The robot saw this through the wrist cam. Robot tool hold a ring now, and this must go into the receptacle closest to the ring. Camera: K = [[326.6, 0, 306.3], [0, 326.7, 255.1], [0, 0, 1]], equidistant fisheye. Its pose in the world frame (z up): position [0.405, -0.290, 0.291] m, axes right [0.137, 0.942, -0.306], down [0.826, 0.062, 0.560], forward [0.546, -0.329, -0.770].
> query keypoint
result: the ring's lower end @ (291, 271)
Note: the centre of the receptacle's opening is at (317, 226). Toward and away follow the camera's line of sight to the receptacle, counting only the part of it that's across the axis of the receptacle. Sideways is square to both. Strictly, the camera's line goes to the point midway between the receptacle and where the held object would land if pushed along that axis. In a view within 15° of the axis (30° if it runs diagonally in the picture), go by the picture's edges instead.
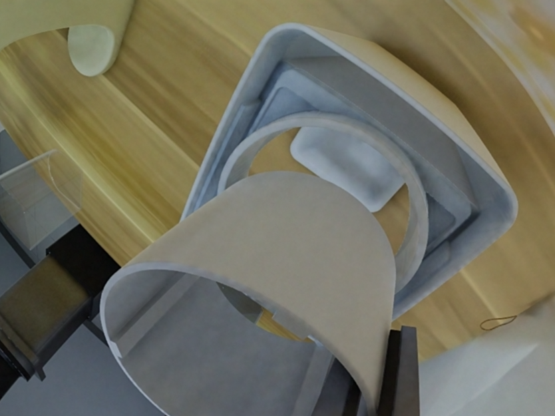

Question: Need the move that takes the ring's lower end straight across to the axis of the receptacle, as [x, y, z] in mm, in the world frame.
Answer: [-18.3, 11.8, 0.0]

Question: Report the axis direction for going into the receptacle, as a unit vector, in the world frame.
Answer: [0.00, 0.00, -1.00]

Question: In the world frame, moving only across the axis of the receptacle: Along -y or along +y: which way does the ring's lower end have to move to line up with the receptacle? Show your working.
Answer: Move right ≈ 0.1 mm, along [0.54, 0.84, 0.00]
Move to the far side ≈ -21.8 mm, along [0.84, -0.54, 0.00]
y: 0.1 × 0.84 + -21.8 × -0.54 = 11.9 mm
Answer: +y

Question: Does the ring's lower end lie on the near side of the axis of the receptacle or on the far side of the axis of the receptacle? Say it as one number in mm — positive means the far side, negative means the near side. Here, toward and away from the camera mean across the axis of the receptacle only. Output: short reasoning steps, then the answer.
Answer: Leading end at (291, 271), receptacle at (317, 226)
Gap along the axis ≈ 5.2 mm
Pushed straight in, it lands at (295, 263)
Its miss has a component of 43.7 px to the far side
Scale that way ≈ 2.0 px/mm
Offset = 43.7 / 2.0 = 21.8 mm
Answer: 21.8

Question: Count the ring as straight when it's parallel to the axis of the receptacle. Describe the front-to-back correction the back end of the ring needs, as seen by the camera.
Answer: Leaning away from the camera

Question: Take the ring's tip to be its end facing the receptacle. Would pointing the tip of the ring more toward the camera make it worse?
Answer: No
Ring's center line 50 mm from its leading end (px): (238, 362)
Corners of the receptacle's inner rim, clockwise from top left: (279, 17), (524, 210), (338, 355), (175, 241)
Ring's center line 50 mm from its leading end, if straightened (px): (235, 369)
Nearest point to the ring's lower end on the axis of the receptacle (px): (313, 233)
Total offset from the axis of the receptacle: 21.8 mm
